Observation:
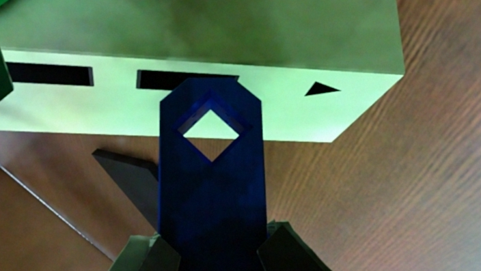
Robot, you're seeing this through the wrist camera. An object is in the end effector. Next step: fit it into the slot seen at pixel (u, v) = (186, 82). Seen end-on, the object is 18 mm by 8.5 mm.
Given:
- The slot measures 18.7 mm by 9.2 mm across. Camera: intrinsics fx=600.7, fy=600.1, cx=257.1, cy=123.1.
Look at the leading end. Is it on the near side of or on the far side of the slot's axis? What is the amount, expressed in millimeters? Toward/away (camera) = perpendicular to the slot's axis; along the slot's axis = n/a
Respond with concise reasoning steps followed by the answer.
Leading end at (210, 85), slot at (186, 82)
Gap along the axis ≈ 5.5 mm
Pushed straight in, it lands at (210, 58)
Its miss has a component of 23.6 px to the near side
Scale that way ≈ 2.11 px/mm
Offset = 23.6 / 2.11 = 11.2 mm
Answer: 11.2 mm to the near side
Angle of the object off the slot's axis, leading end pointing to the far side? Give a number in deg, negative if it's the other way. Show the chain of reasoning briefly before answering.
If it were straight, the object would be seen about 67° from end-on
It's seen about 68° from end-on
Its back end leans 68 - 67 = 1° to the far side, so its leading end points to the near side
Answer: -1
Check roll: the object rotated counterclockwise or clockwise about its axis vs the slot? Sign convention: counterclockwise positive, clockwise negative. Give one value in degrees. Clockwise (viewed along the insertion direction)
+8
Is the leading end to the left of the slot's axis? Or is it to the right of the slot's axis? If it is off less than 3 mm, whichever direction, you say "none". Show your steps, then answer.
Leading end at (210, 85), slot at (186, 82)
Gap along the axis ≈ 5.5 mm
Pushed straight in, it lands at (210, 58)
Its miss has a component of 23.2 px right
Scale that way ≈ 5.11 px/mm
Offset = 23.2 / 5.11 = 4.5 mm
Answer: Right
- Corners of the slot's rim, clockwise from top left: (141, 70), (235, 75), (228, 93), (139, 88)
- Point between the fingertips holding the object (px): (216, 251)
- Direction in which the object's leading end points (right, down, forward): [-0.04, -0.95, 0.31]
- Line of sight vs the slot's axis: 67°
